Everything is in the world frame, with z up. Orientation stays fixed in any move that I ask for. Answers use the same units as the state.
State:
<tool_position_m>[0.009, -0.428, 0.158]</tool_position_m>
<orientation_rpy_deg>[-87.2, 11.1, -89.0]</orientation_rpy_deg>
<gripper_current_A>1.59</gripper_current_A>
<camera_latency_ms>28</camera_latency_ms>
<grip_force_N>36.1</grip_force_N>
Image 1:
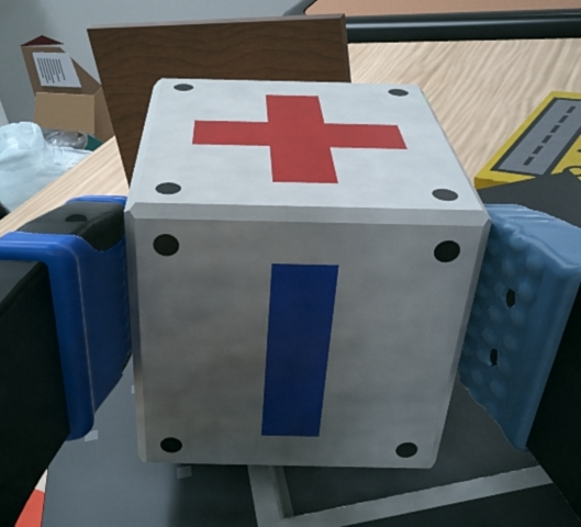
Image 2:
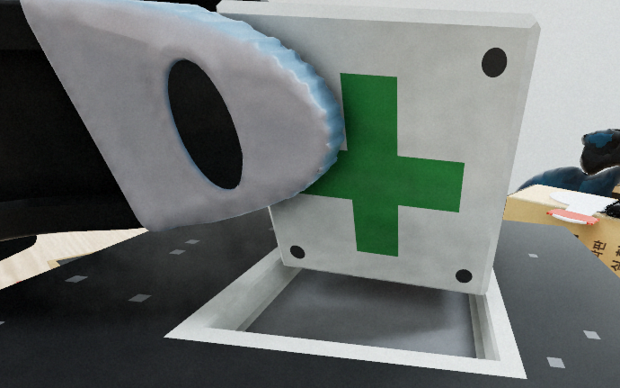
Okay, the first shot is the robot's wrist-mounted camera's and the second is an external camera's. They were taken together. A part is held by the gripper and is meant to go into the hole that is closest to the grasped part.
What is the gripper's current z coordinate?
0.158
